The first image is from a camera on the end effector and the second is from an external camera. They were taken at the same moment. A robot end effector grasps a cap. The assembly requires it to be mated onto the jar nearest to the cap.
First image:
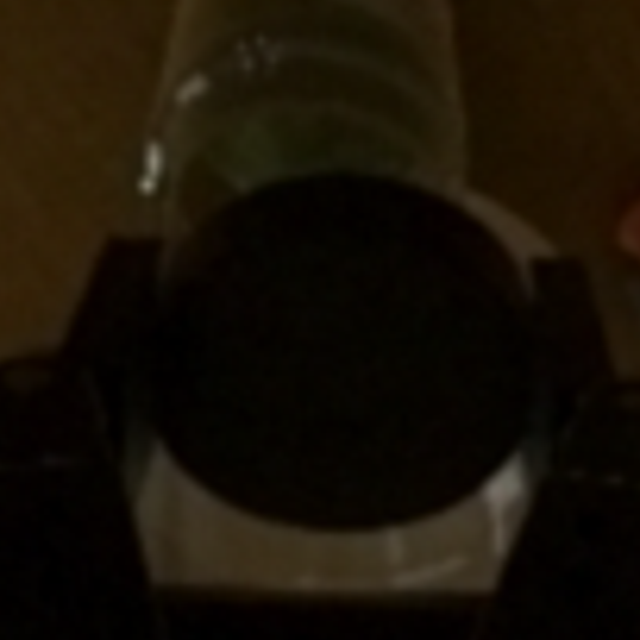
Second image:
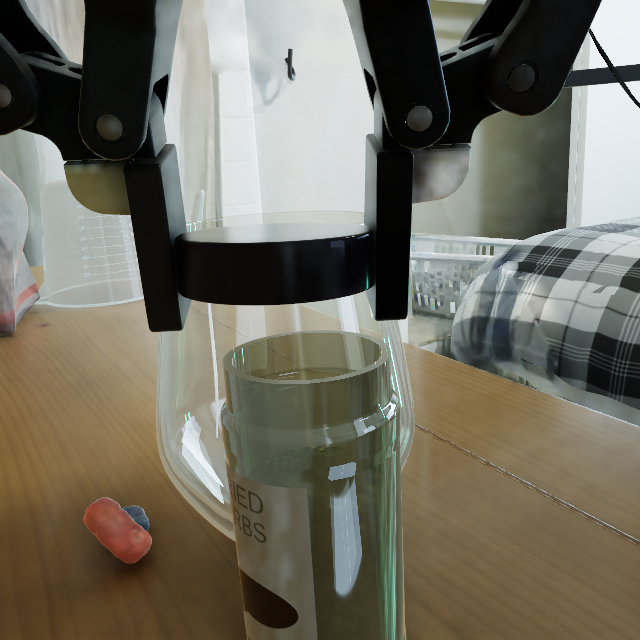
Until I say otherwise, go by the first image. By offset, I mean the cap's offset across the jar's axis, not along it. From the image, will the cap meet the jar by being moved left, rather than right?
Yes

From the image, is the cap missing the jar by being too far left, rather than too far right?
No

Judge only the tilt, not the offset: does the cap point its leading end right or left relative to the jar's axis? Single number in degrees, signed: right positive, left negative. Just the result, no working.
1

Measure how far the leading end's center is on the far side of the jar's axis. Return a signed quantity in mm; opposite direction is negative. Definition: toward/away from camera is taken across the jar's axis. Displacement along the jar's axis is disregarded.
2.1

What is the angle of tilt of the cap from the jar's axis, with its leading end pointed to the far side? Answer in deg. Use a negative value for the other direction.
-1
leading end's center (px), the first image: [345, 328]
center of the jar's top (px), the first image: [303, 233]
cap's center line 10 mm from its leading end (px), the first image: [341, 384]
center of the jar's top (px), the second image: [306, 353]
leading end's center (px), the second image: [278, 284]
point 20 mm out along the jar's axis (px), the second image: [300, 267]
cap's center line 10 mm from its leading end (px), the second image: [275, 240]
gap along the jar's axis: 16.1 mm
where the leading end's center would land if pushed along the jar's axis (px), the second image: [283, 352]
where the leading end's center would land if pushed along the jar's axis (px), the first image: [346, 248]

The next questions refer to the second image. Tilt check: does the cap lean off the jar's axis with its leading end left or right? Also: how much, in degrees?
1° left
